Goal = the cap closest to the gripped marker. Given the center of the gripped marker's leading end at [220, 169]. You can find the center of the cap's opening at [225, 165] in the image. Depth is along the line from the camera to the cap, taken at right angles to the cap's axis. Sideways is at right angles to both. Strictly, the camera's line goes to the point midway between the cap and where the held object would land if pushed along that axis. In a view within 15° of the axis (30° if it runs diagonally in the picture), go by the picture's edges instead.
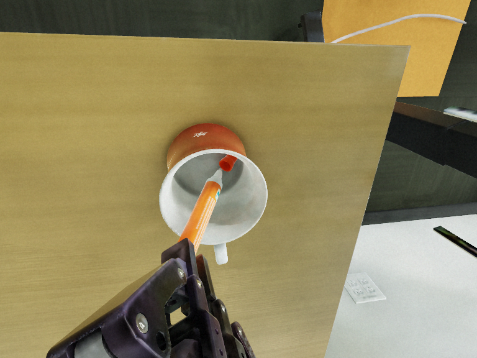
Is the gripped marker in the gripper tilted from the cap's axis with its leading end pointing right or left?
Left

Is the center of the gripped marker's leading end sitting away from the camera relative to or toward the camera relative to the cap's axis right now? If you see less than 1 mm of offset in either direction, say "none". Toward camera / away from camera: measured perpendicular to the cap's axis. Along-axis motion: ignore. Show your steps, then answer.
Leading end at [220, 169], cap at [225, 165]
Gap along the axis ≈ 5.0 mm
Pushed straight in, it lands at [223, 166]
Its miss has a component of 1.8 px away from the camera
Scale that way ≈ 0.6 px/mm
Offset = 1.8 / 0.6 = 3.0 mm
Answer: Away

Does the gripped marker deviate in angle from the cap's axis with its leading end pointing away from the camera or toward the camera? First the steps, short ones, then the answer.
If it were straight, the gripped marker would be seen about 51° from end-on
It's seen about 40° from end-on
Its back end leans 51 - 40 = 11° toward the camera, so its leading end points away from the camera
Answer: Away

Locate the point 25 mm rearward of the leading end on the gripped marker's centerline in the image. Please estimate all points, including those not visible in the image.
[214, 184]

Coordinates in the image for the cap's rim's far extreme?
[223, 168]

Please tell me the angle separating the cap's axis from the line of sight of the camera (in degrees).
50

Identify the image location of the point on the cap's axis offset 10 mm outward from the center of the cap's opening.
[220, 171]

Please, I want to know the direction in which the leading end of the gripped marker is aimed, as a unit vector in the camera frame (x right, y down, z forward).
[0.20, -0.61, 0.76]

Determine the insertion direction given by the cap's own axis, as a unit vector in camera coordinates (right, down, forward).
[0.43, -0.64, 0.64]
